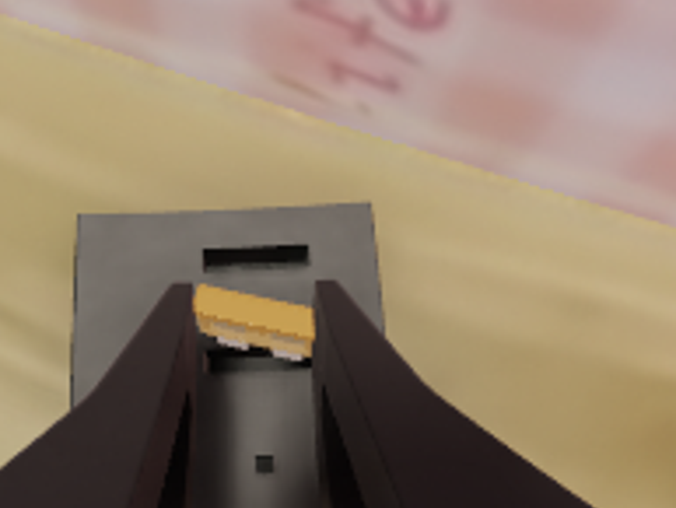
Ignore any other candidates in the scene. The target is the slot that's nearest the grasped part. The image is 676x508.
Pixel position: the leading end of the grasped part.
[260, 350]
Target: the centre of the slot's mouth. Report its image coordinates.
[260, 359]
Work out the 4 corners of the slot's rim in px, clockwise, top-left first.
[203, 348], [315, 343], [317, 368], [204, 373]
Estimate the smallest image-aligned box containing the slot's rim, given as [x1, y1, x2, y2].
[203, 343, 317, 373]
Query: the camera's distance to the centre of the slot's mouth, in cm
13.5 cm
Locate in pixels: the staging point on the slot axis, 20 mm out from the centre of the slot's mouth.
[259, 336]
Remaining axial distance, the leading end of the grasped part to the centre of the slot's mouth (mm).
Hard to tell when looking along the axis: about 4 to 18 mm. A look from the side would settle it.
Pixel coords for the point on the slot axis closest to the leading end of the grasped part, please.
[260, 353]
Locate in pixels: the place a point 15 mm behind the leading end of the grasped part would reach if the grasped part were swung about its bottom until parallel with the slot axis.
[259, 333]
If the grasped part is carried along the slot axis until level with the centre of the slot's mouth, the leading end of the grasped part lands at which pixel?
[260, 356]
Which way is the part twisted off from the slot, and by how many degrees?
Clockwise, 16°
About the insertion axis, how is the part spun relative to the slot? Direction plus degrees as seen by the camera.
CW 16°
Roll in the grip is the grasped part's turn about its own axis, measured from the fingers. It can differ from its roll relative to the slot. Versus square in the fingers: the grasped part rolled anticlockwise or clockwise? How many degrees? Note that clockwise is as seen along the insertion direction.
Clockwise, 15°
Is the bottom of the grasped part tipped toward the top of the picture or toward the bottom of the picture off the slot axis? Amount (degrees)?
Down, 9°
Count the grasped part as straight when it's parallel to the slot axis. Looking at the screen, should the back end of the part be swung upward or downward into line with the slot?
downward
